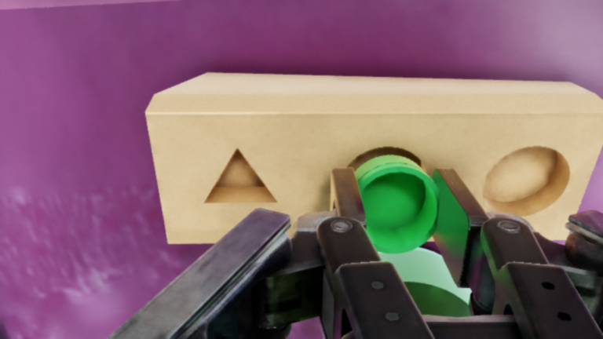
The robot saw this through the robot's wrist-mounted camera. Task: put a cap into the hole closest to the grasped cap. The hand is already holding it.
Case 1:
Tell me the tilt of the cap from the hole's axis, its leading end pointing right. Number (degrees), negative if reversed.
-4
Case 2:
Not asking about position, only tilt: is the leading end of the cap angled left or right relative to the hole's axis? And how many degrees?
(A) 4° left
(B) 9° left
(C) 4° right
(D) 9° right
A
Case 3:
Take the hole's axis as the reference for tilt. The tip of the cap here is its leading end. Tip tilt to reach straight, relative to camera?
16° toward the camera.
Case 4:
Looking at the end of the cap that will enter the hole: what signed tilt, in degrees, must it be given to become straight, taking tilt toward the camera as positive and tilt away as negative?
16°
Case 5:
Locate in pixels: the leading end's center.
x=387, y=193
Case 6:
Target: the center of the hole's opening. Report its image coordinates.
x=383, y=184
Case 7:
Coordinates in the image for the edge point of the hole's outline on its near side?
x=373, y=148
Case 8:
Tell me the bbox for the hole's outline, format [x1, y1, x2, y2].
[340, 147, 427, 218]
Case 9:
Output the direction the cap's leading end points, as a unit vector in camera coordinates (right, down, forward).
[-0.02, -0.29, 0.96]
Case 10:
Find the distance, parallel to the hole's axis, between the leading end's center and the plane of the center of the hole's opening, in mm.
5.9 mm
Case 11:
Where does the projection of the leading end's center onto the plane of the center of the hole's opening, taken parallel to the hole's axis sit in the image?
x=384, y=184
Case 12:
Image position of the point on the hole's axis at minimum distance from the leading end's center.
x=386, y=194
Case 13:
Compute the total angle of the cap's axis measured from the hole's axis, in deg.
16°
